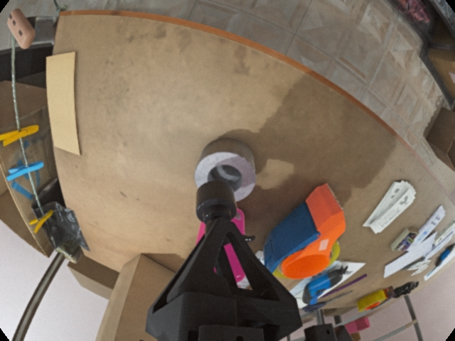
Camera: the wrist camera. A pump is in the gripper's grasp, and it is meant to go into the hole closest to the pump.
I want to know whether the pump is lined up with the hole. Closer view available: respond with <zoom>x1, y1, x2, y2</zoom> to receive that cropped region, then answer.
<zoom>150, 150, 250, 250</zoom>
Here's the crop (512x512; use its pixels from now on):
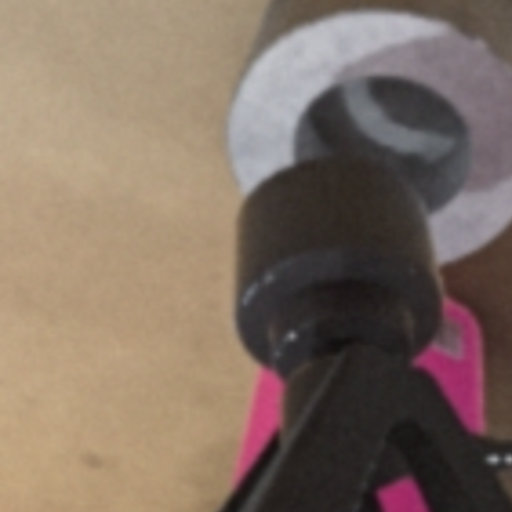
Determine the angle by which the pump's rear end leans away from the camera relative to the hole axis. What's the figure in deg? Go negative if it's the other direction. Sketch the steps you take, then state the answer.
If it were straight, the pump would be seen about 40° from end-on
It's seen about 44° from end-on
Its rear end leans 44 - 40 = 4° away from the camera, so its leading end points toward the camera
=> +4
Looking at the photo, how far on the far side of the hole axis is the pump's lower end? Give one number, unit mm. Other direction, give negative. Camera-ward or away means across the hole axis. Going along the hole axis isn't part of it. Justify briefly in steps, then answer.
Leading end at [331, 232], hole at [382, 153]
Gap along the axis ≈ 24.0 mm
Pushed straight in, it lands at [344, 157]
Its miss has a component of 8.7 px away from the camera
Scale that way ≈ 4.09 px/mm
Offset = 8.7 / 4.09 = 2.1 mm
=> +2.1
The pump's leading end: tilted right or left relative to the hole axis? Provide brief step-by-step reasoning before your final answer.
Leading end at [331, 232]
20 mm back along its center line: [339, 315]
If it were straight, that would be at [319, 308]
The difference has a component of 21.0 px right
At about 6.05 px/mm, that's 21.0 / 6.05 = 3.5 mm
Its rear end leans asin(3.5 / 20) = 10° that way, so its leading end points left
=> Left
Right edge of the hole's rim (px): [471, 166]
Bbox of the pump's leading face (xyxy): [234, 157, 428, 298]
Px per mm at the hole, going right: 5.0
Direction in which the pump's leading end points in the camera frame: [-0.11, -0.59, 0.80]
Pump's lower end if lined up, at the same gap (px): [373, 229]
